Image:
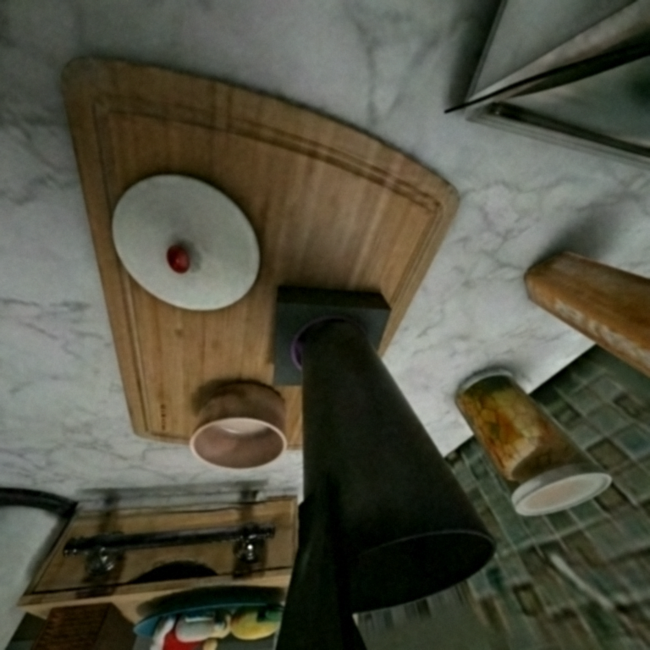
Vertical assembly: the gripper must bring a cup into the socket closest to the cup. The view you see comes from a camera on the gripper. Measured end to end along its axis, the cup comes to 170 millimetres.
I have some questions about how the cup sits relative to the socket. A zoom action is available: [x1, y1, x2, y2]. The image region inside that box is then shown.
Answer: [150, 260, 540, 650]
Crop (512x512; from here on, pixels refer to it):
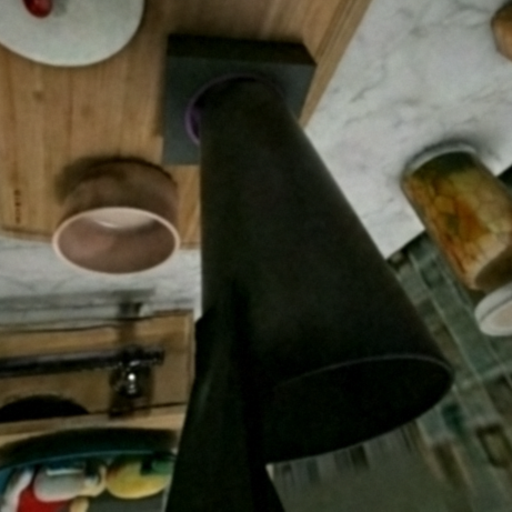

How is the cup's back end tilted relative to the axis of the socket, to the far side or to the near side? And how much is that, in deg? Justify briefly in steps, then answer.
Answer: Leading end at x=243, y=120
50 mm back along its center line: x=257, y=167
If it were straight, that would be at x=254, y=170
The difference has a component of 3.0 px to the near side
At about 1.04 px/mm, that's 3.0 / 1.04 = 2.9 mm
Its back end leans asin(2.9 / 50) = 3° that way, so its leading end points to the far side
=> 3° to the near side
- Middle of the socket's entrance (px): x=236, y=118
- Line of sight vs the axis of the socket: 41°
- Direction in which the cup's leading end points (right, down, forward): [-0.14, -0.51, 0.85]
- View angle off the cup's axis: 38°
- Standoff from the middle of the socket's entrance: 4.2 mm
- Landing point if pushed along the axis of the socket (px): x=242, y=117
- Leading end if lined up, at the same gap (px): x=237, y=121
